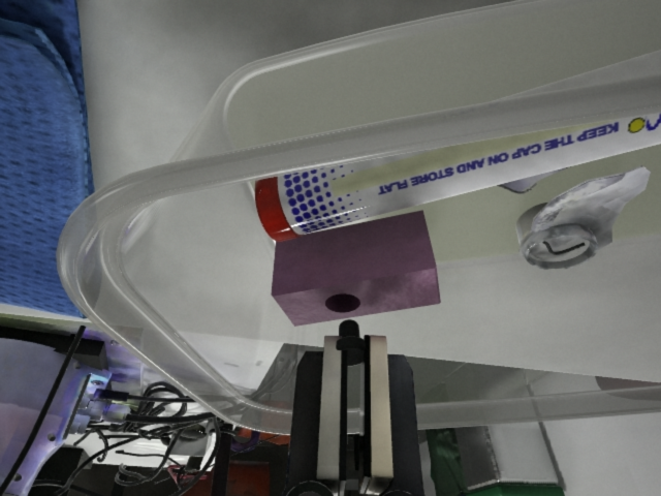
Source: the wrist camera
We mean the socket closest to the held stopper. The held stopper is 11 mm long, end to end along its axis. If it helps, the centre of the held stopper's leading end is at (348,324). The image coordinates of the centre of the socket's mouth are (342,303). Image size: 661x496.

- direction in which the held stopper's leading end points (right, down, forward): [-0.01, -0.65, 0.76]
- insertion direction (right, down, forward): [-0.02, -0.77, 0.63]
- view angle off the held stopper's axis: 51.3°
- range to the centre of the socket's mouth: 12.3 cm
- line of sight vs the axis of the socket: 58.8°
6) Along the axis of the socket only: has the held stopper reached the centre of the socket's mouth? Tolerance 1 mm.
no
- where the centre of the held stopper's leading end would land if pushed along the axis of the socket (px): (347,303)
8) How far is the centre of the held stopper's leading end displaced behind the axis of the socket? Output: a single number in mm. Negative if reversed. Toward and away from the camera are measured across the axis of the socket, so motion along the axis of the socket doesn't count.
0
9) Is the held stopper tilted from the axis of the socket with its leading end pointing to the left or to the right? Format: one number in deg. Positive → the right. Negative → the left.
0.1
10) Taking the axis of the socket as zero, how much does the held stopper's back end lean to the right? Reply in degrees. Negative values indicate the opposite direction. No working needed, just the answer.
-0.1
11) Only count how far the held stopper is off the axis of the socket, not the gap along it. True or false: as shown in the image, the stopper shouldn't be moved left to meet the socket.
False
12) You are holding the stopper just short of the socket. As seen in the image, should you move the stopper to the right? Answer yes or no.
No
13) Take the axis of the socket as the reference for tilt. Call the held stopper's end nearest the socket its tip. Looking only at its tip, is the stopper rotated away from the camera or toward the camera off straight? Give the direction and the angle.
Away from the camera, 10.5°
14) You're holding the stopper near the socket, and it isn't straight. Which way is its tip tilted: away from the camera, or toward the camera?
away
